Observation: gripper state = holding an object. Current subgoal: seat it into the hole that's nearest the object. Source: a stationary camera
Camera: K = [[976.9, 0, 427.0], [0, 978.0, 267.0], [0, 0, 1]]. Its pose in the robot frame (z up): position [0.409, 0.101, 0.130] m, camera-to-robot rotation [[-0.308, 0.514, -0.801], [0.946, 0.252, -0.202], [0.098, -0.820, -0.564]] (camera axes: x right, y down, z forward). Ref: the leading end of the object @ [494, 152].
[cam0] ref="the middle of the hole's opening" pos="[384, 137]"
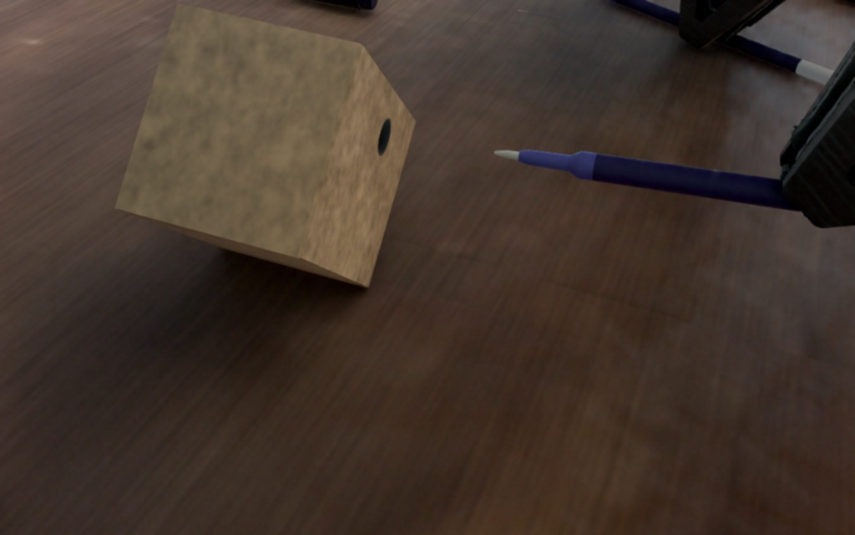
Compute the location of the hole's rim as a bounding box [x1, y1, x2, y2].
[378, 120, 390, 154]
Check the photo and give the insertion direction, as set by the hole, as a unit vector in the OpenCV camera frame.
[-0.95, -0.25, 0.20]
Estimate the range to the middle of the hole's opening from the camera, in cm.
20.4 cm
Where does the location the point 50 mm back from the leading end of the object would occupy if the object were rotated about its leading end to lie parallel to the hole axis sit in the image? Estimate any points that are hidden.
[749, 213]
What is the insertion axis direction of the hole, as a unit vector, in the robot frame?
[0.00, -1.00, 0.00]
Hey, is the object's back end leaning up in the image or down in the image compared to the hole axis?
Up
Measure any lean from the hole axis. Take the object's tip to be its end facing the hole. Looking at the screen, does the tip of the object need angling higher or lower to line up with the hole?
Higher
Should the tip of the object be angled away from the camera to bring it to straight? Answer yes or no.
no
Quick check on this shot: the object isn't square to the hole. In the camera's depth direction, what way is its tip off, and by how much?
Away from the camera, 3°
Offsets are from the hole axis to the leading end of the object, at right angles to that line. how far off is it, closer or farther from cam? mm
closer, 3.1 mm
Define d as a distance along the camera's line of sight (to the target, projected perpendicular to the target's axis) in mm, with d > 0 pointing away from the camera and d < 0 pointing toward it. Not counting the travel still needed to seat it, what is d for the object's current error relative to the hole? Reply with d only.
-3.1
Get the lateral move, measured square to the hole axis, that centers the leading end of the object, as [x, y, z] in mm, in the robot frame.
[-1.7, 0.0, -3.3]
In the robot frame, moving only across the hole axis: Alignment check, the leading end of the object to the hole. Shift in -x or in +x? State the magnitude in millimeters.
-x, 1.7 mm
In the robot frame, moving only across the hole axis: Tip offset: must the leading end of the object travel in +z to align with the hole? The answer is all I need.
No
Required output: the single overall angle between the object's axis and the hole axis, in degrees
6 deg
